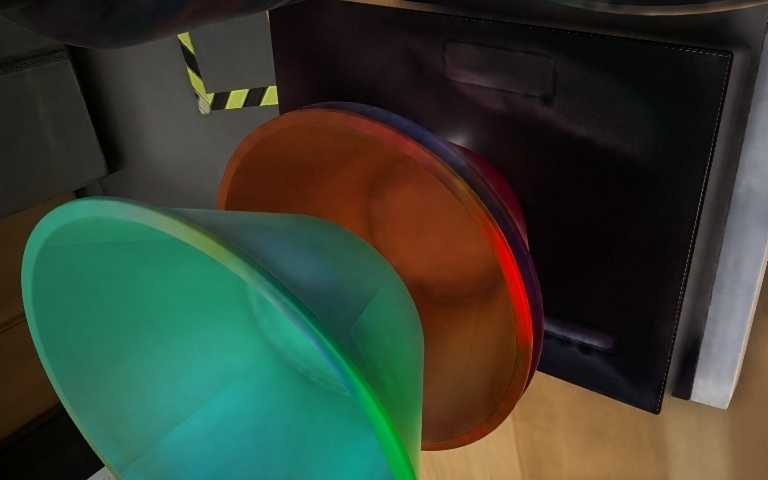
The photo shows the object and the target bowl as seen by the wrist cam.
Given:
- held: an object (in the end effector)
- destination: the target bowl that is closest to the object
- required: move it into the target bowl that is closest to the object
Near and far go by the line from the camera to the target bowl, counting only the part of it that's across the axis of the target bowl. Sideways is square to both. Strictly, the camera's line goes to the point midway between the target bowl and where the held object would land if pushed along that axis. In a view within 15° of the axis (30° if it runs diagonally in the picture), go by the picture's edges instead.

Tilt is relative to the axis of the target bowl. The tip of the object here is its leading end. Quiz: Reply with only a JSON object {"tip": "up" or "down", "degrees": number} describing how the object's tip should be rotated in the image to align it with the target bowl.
{"tip": "down", "degrees": 3}
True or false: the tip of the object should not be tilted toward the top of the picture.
True
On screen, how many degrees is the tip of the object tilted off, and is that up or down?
3°, up
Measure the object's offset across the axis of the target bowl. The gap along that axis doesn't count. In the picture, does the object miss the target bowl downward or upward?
It misses upward in the picture.
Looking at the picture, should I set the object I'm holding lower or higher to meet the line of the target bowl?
lower
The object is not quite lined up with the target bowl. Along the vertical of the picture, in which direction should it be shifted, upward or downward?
Downward
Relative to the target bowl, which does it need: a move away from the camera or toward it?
away
